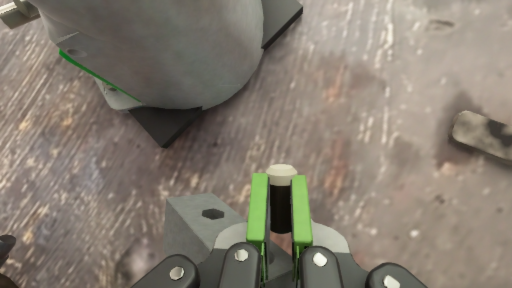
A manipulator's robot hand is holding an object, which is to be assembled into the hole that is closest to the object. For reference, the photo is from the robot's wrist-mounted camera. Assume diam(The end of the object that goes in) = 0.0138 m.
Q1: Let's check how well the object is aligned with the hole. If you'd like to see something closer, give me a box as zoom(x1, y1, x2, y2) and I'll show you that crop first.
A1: zoom(190, 138, 340, 288)
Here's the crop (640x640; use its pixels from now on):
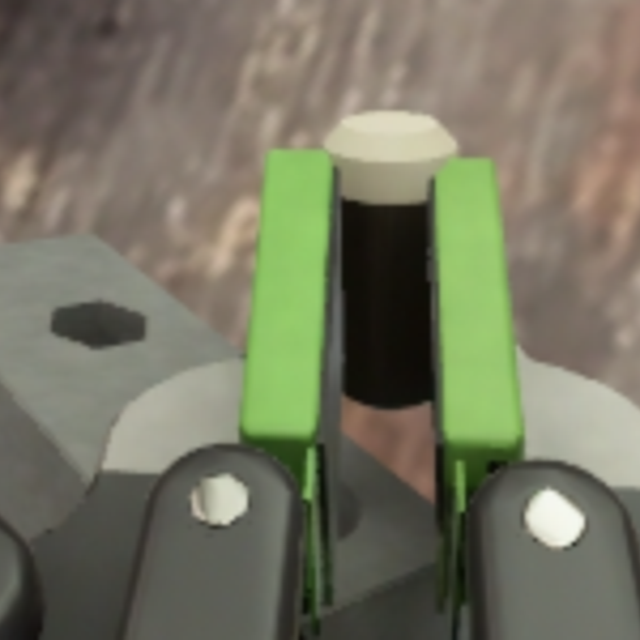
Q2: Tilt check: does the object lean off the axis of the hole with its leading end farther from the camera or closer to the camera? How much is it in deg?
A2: 0.6 degrees closer
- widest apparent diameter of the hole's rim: 141 px
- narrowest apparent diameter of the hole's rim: 83 px
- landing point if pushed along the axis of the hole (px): (373, 492)
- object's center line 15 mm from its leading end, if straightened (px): (410, 259)
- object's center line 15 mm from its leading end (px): (389, 256)
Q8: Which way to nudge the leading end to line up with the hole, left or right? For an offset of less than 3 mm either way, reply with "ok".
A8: left
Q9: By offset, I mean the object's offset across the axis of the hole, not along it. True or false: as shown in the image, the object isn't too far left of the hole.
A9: True
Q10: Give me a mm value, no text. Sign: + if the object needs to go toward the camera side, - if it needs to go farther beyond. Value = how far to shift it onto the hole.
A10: 4.5
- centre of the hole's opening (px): (291, 501)
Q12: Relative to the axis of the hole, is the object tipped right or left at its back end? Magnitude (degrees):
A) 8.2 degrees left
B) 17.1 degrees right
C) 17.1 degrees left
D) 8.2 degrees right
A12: A
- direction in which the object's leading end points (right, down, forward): [0.01, 0.99, 0.15]
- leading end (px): (389, 388)
